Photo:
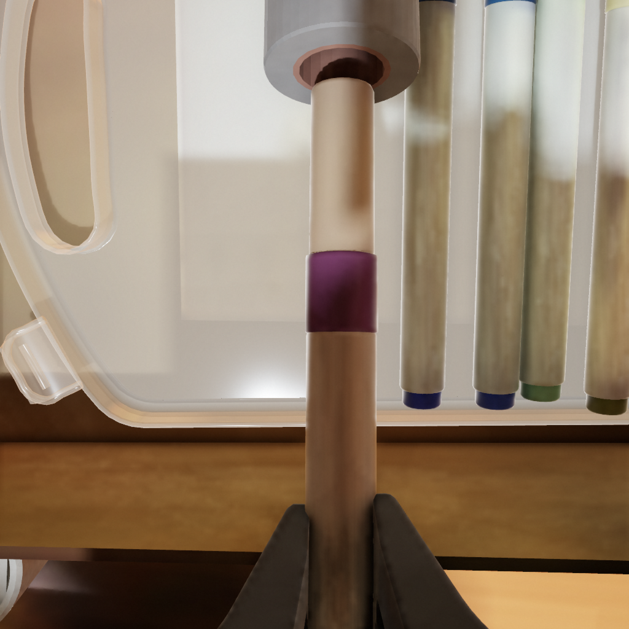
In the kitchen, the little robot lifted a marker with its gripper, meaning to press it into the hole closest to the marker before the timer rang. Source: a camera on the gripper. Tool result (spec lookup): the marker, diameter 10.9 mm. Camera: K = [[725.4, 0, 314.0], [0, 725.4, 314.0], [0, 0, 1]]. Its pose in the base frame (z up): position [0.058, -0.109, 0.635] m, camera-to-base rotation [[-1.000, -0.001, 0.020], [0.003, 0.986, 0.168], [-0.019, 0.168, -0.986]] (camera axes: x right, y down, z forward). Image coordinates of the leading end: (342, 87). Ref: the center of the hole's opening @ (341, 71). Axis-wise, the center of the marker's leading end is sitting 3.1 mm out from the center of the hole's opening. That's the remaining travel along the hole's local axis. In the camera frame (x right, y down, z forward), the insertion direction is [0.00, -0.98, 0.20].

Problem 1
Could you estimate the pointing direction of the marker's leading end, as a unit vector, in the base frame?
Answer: [-0.01, -0.97, -0.24]

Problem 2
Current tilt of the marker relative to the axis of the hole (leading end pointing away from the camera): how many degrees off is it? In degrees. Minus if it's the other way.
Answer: -7

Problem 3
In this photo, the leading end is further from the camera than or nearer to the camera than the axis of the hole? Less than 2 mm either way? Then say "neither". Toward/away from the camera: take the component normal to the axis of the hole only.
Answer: neither

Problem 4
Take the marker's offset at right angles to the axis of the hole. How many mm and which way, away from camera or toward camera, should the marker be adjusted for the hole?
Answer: 0.7 mm away from the camera.

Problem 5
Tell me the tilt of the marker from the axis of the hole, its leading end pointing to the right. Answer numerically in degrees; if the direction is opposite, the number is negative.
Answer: 0

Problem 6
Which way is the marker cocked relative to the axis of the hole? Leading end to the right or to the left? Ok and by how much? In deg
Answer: 0°

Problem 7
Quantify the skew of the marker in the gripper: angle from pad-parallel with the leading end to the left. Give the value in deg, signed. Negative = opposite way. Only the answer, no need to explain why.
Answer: 0

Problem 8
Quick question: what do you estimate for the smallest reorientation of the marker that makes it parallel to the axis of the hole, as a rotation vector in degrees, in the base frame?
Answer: [7, 0, 0]

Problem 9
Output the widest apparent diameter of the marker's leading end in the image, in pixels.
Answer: 63

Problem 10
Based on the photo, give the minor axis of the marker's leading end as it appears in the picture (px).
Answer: 24

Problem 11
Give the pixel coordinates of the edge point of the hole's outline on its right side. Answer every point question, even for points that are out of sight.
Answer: (384, 70)

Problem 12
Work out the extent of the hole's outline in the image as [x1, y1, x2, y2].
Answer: [299, 47, 384, 92]

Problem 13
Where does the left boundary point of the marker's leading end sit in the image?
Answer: (310, 87)

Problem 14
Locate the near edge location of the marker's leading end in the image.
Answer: (342, 74)

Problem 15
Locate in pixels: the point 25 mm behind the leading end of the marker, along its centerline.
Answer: (341, 247)

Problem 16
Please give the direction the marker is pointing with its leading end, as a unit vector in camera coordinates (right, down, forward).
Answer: [0.01, -1.00, 0.08]

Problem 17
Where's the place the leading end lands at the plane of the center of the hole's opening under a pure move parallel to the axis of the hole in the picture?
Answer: (342, 68)

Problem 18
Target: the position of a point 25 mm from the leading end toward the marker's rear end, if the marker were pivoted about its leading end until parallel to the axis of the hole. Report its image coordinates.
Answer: (343, 242)
